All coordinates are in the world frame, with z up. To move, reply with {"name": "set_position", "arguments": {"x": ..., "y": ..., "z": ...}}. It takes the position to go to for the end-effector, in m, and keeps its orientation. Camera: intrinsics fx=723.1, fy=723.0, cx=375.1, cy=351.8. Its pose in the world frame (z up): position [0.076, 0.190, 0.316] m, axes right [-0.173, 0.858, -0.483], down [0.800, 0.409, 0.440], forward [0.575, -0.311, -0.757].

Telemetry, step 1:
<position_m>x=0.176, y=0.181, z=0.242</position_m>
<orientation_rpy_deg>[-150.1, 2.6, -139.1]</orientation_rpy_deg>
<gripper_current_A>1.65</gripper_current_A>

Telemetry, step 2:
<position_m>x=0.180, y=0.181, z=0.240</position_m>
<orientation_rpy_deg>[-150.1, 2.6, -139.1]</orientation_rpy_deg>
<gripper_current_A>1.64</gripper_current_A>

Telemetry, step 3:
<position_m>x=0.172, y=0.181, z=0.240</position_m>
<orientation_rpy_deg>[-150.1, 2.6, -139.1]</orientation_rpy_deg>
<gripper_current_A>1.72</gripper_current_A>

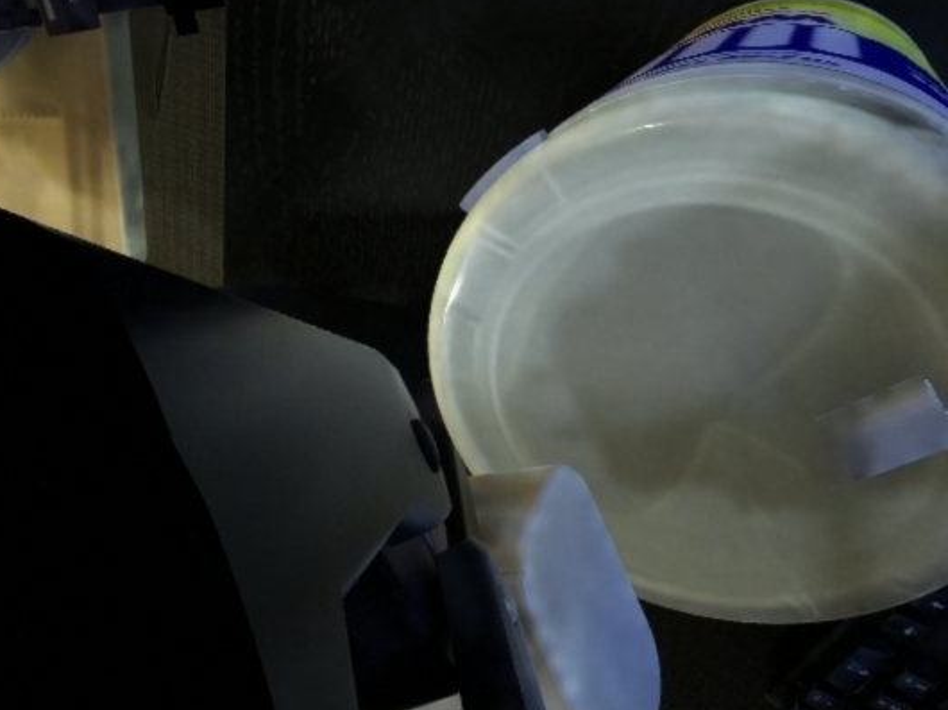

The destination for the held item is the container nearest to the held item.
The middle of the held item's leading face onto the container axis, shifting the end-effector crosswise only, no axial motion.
{"name": "set_position", "arguments": {"x": 0.151, "y": 0.198, "z": 0.240}}
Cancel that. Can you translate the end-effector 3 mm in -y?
{"name": "set_position", "arguments": {"x": 0.172, "y": 0.178, "z": 0.240}}
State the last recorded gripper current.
1.72 A
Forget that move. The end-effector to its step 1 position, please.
{"name": "set_position", "arguments": {"x": 0.176, "y": 0.181, "z": 0.242}}
